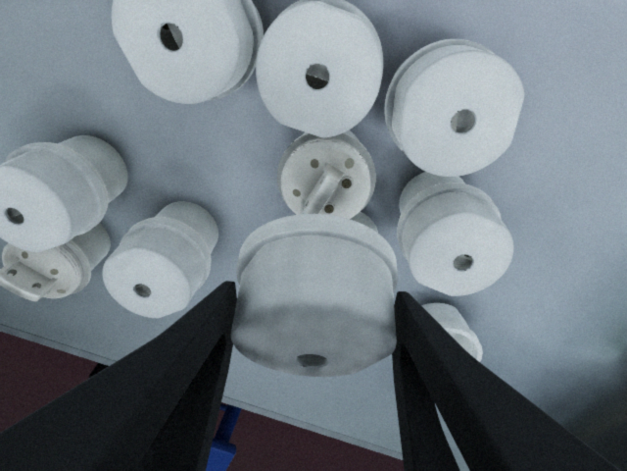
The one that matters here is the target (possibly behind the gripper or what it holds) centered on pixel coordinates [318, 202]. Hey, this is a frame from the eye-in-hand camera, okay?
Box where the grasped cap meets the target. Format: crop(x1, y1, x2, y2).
crop(150, 90, 470, 410)
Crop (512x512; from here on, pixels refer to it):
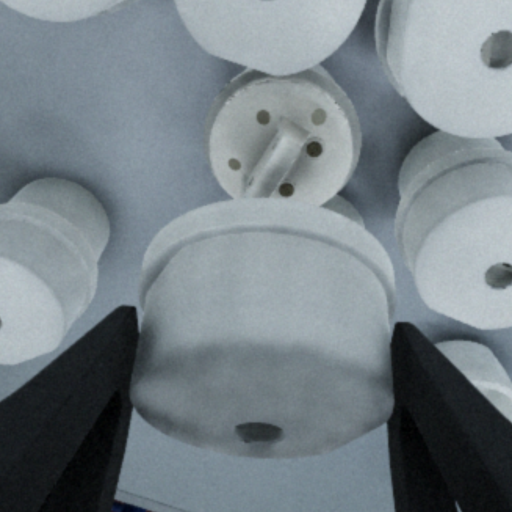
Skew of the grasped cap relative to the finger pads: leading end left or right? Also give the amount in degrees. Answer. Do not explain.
0°
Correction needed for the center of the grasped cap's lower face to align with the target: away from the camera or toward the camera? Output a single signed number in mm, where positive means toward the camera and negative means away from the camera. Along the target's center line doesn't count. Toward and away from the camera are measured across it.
2
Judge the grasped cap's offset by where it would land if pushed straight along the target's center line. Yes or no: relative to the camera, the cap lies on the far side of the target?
Yes
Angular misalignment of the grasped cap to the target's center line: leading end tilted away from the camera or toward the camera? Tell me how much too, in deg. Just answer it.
Toward, 18°
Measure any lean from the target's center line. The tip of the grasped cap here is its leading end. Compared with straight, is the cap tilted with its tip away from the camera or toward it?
It's tilted with its tip toward the camera.
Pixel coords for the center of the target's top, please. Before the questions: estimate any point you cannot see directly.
(269, 178)
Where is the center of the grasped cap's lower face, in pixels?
(267, 284)
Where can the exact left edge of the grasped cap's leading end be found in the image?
(143, 272)
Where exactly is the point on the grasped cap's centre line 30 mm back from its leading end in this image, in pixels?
(258, 427)
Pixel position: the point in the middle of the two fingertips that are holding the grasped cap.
(264, 338)
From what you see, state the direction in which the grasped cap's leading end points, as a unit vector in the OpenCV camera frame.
[0.05, -0.75, 0.66]
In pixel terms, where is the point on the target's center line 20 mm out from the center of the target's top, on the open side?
(263, 214)
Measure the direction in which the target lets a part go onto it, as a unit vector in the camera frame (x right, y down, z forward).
[0.07, -0.51, 0.86]
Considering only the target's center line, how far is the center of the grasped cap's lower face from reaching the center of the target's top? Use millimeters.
45 mm
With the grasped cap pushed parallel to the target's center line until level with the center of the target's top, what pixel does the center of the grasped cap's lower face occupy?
(278, 186)
